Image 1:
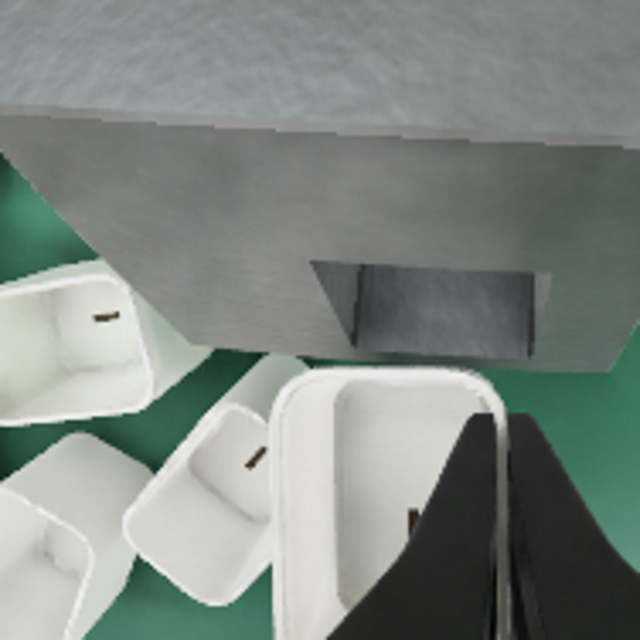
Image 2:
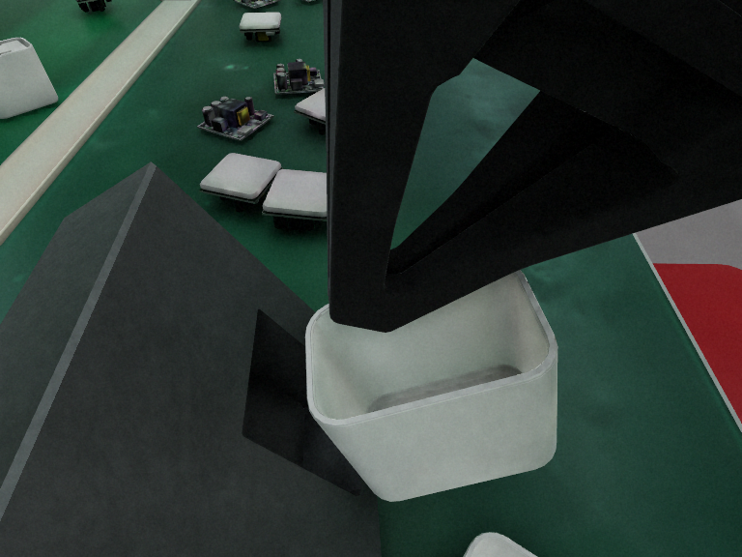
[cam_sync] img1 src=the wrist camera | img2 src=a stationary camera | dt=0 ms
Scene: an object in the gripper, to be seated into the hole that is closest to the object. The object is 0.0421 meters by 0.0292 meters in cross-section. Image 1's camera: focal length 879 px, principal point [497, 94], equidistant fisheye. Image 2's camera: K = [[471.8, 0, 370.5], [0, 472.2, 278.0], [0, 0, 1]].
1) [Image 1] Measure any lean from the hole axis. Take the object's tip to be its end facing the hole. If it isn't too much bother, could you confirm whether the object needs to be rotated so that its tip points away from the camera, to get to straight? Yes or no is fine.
Yes

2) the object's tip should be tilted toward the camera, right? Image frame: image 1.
no

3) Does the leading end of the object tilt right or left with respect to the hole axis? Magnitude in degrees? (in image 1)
5° left

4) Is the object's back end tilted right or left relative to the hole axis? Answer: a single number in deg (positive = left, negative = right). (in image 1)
-5

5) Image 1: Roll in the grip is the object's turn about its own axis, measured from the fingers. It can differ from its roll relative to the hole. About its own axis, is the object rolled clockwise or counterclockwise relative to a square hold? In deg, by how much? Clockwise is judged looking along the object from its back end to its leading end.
0°

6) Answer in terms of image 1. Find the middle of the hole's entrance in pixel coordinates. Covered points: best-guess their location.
[436, 318]

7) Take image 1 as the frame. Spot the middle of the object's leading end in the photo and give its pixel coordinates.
[401, 367]

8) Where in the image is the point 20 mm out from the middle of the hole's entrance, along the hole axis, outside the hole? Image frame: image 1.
[427, 450]

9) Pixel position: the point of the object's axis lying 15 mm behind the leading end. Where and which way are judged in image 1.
[402, 468]

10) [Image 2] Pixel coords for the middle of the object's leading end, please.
[339, 414]

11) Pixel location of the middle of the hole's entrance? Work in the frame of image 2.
[311, 406]

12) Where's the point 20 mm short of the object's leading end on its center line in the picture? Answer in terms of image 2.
[425, 391]

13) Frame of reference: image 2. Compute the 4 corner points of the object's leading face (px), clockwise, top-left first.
[303, 319], [360, 409], [370, 498], [306, 421]

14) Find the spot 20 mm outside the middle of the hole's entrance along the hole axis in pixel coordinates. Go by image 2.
[385, 380]

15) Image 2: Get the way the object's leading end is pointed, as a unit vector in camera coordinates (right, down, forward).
[-0.95, 0.28, 0.11]

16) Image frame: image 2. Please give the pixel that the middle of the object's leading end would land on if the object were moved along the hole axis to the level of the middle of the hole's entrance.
[310, 424]

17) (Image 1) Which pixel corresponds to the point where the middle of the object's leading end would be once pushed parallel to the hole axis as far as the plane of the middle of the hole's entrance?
[405, 315]
